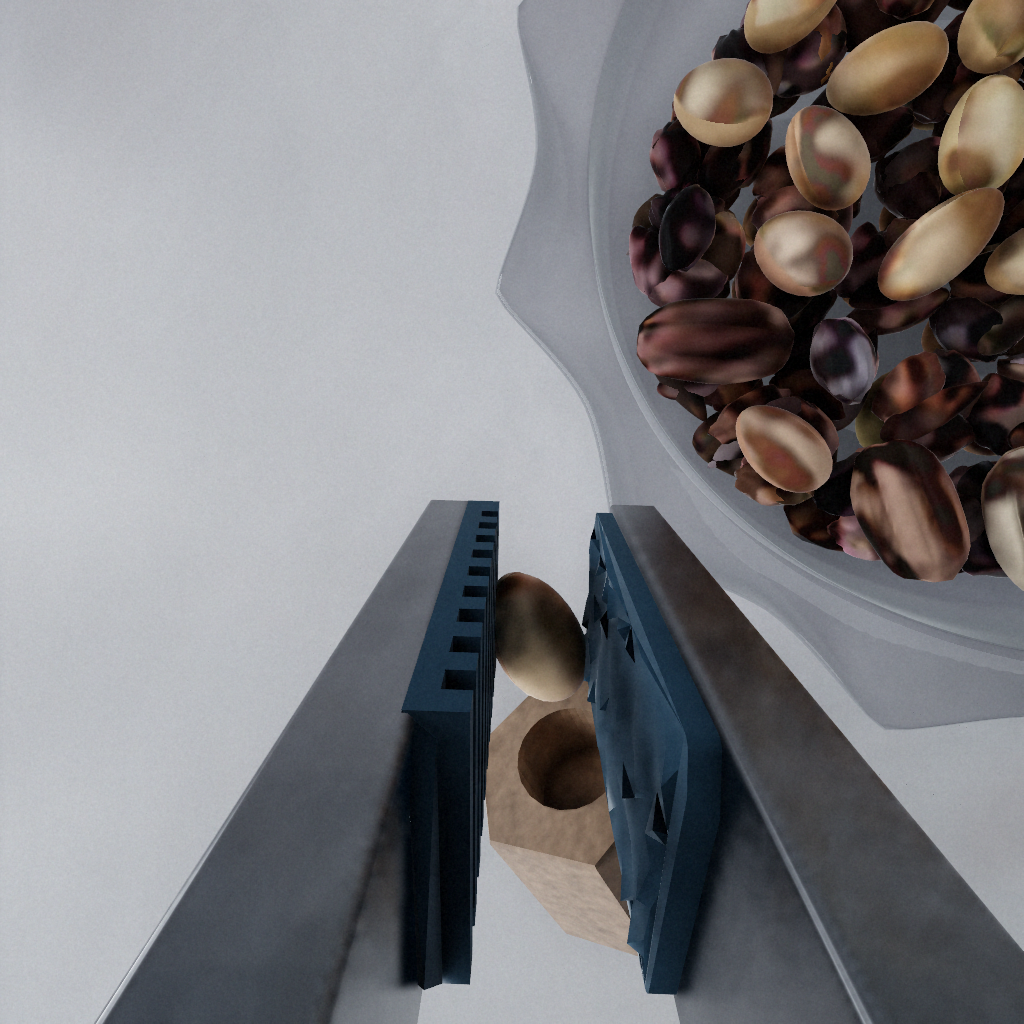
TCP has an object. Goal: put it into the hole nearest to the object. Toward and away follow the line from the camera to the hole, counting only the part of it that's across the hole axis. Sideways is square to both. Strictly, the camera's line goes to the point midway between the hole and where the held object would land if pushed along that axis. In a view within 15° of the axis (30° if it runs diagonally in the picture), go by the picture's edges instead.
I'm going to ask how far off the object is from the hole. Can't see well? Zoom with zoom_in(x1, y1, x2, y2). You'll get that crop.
zoom_in(410, 480, 810, 880)
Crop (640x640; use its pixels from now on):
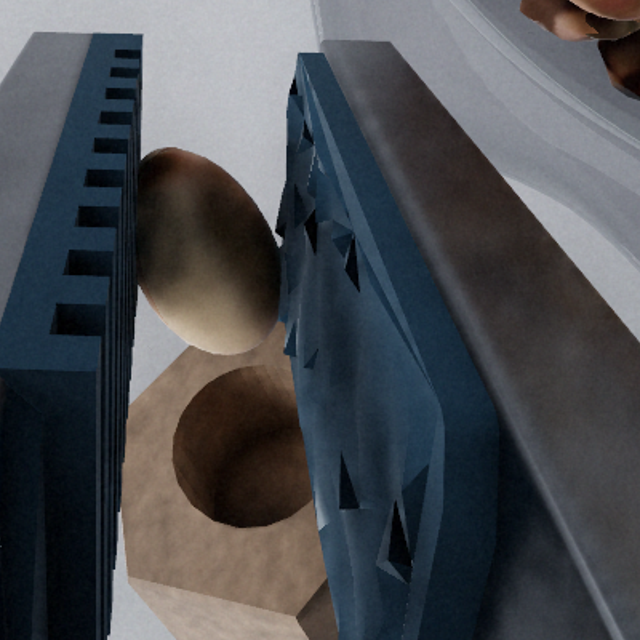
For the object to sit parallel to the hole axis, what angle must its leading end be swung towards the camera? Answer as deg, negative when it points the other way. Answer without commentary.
-7
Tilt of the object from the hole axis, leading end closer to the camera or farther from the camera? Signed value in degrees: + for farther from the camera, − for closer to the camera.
-7
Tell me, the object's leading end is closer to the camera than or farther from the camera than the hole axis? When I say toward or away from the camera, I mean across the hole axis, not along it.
closer
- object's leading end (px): (241, 337)
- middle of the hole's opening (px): (250, 441)
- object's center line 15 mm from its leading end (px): (181, 206)
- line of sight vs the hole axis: 36°
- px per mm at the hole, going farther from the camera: 8.7
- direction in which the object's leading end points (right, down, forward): [0.37, 0.85, 0.37]
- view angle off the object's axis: 49°
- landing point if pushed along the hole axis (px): (295, 437)
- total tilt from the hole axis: 8°
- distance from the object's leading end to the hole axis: 5 mm
